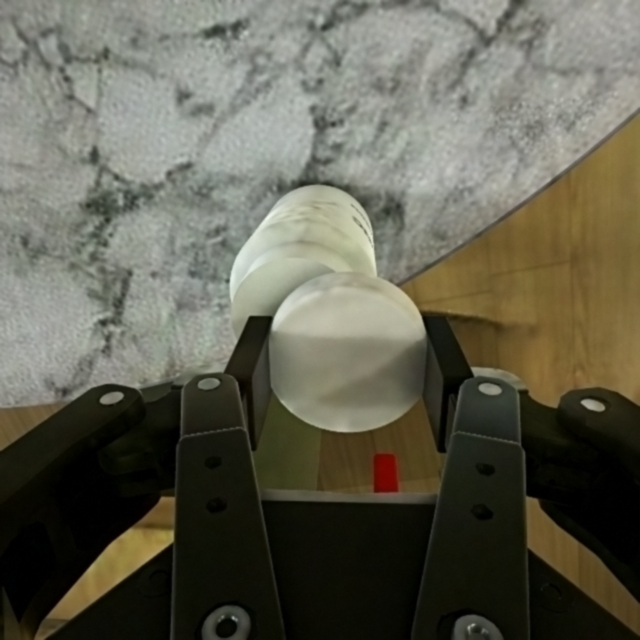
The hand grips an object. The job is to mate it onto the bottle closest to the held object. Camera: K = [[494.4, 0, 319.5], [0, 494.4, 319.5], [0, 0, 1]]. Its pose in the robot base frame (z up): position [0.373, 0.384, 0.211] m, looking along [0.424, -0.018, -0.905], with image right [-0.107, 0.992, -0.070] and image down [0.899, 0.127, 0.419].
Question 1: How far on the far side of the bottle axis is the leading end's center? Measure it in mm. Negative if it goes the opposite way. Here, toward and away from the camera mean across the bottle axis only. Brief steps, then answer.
Leading end at (347, 344), bottle at (296, 321)
Gap along the axis ≈ 4.6 mm
Pushed straight on, it lands at (347, 337)
Its miss has a component of 8.8 px away from the camera
Scale that way ≈ 2.91 px/mm
Offset = 8.8 / 2.91 = 3.0 mm
So: +3.0
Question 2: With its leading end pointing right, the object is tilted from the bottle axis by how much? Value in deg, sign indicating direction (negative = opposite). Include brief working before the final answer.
Leading end at (347, 344)
10 mm back along its center line: (347, 361)
If it were straight, that would be at (346, 361)
The difference has a component of 0.2 px right
At about 3.53 px/mm, that's 0.2 / 3.53 = 0.1 mm
Its rear end leans asin(0.1 / 10) = 1° that way, so its leading end points left
So: -1
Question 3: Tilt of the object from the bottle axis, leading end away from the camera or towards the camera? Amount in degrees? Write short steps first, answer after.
If it were straight, the object would be seen about 28° from end-on
It's seen about 28° from end-on
Its rear end leans 28 - 28 = 0°
So: 0 degrees
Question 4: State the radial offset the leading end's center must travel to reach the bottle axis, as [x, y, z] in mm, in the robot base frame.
[-3.5, -16.5, 0.0]
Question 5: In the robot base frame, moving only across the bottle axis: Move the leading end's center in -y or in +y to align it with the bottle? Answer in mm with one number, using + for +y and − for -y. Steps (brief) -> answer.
Move right ≈ -16.6 mm, along [0.03, 1.00, 0.00]
Move away from the camera ≈ -3.0 mm, along [1.00, -0.03, 0.00]
y: -16.6 × 1.0 + -3.0 × -0.03 = -16.5 mm
So: -16.5
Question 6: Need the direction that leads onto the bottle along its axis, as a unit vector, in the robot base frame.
[0.00, 0.00, -1.00]
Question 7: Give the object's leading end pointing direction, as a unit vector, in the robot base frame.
[0.00, -0.01, -1.00]
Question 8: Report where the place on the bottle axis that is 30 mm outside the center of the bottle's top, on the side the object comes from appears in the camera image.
(282, 370)
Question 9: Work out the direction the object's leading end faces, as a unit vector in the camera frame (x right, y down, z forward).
[0.06, -0.42, 0.91]
